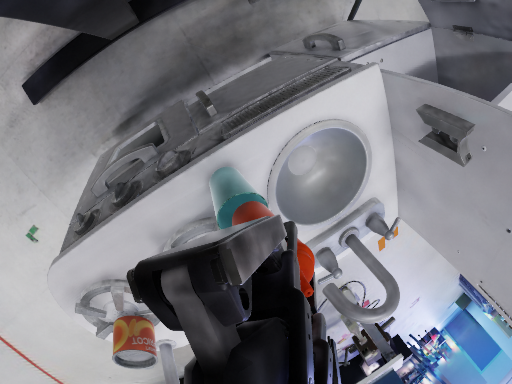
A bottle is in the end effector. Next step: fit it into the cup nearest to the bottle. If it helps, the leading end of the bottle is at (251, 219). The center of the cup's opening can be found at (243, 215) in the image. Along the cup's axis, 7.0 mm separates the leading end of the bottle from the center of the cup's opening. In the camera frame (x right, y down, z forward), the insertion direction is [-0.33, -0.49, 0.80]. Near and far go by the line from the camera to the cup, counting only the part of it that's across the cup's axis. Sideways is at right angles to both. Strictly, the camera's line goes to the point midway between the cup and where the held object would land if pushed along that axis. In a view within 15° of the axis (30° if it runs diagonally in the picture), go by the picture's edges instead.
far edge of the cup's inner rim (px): (252, 232)
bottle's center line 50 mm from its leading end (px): (269, 244)
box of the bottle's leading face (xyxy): [231, 200, 269, 237]
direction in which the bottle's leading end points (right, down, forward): [-0.28, -0.25, 0.93]
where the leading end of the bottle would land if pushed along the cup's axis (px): (248, 215)
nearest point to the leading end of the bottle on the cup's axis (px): (245, 220)
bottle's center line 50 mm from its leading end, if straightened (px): (272, 258)
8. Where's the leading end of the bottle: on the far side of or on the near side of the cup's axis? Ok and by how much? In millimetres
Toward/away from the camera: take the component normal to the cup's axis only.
far side, 2 mm
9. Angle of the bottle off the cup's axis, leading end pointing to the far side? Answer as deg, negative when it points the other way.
+15.4
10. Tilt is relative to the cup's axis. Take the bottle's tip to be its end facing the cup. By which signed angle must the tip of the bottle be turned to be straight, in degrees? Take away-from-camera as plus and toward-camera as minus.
-15.4°
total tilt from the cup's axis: 15.8 deg
